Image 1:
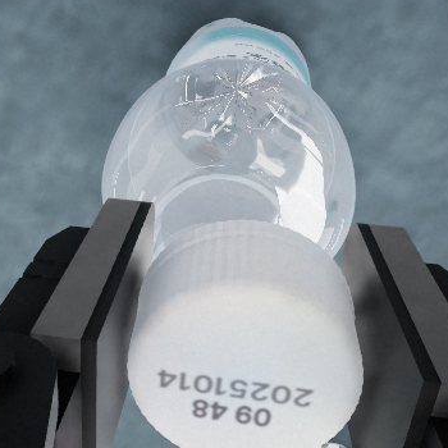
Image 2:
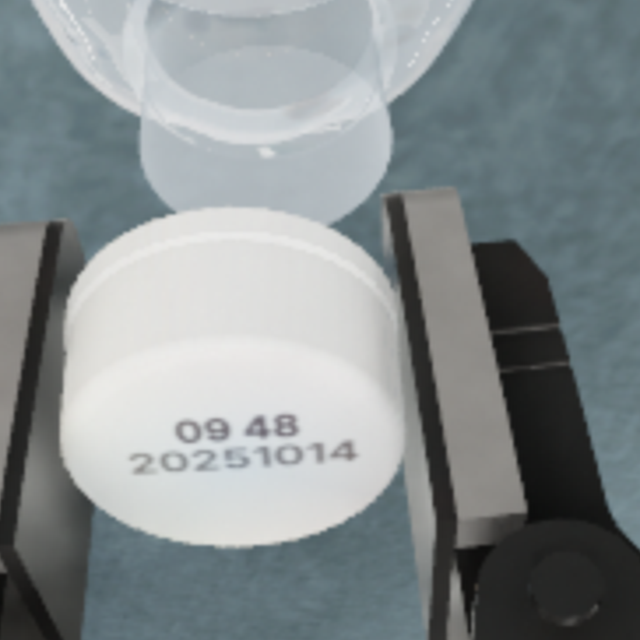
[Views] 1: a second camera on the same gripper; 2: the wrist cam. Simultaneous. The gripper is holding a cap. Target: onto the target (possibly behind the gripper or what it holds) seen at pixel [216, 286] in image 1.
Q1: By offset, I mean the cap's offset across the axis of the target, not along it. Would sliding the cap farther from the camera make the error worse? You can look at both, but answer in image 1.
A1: No
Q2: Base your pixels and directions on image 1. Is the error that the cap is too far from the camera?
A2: No
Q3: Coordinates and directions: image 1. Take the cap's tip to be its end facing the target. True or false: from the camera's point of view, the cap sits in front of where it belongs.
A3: True
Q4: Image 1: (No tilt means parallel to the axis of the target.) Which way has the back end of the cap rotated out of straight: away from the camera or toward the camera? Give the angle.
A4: Away from the camera, 1.6°
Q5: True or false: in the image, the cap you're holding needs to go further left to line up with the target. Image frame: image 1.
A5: True
